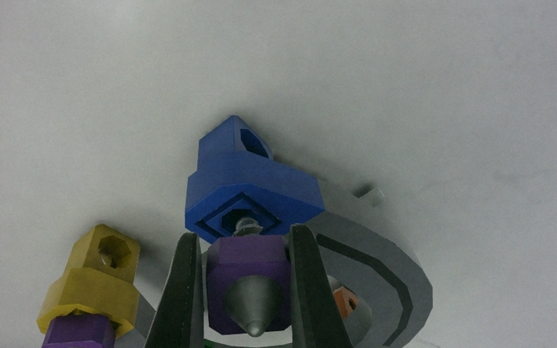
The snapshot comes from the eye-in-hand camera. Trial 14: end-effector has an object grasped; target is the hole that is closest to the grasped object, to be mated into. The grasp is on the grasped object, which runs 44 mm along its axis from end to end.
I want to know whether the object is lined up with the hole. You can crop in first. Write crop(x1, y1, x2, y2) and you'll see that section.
crop(180, 190, 330, 340)
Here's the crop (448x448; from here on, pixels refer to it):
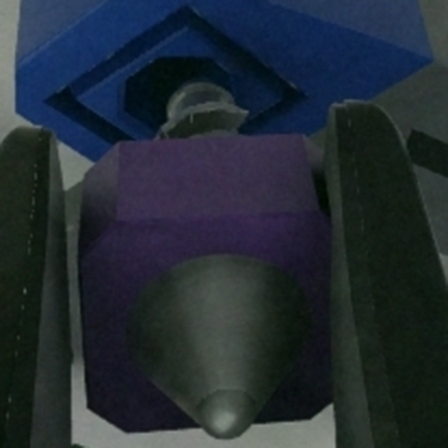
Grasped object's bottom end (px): (199, 97)
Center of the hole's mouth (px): (180, 100)
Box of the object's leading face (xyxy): [169, 71, 229, 123]
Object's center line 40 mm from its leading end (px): (224, 385)
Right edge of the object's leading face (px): (229, 95)
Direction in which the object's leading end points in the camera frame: [-0.12, -0.41, 0.91]
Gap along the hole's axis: 2 mm
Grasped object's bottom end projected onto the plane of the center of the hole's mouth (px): (198, 84)

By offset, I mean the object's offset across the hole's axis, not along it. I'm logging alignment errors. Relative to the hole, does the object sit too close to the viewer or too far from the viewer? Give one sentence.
It sits too close to the viewer.

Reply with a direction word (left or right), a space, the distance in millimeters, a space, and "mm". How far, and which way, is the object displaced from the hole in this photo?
right 2 mm

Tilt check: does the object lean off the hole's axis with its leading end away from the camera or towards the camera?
Away

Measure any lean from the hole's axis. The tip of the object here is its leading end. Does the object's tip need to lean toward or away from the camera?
It needs to lean toward the camera.
